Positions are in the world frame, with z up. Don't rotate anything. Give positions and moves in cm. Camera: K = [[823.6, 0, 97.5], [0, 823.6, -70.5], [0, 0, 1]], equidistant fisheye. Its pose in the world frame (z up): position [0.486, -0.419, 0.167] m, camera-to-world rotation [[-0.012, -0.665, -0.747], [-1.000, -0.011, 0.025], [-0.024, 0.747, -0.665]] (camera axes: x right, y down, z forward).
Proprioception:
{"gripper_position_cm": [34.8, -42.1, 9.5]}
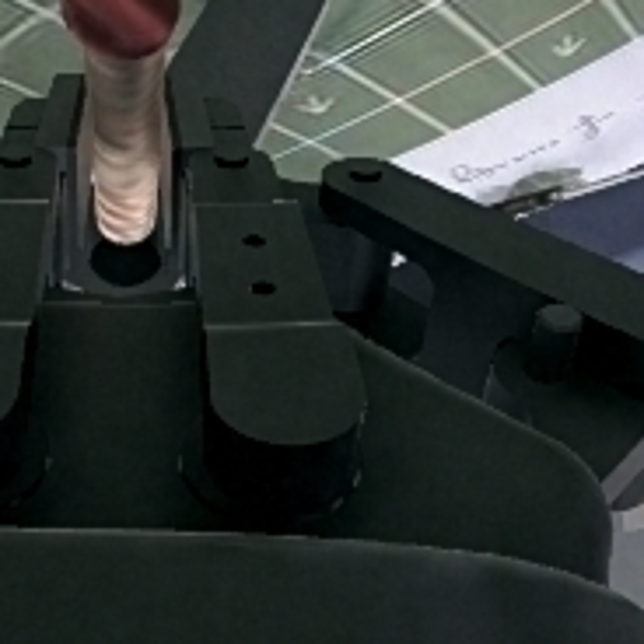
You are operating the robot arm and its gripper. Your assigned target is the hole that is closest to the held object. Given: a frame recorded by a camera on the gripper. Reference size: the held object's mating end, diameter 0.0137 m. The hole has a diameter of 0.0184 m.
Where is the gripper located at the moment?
[34.8, -42.1, 9.5]
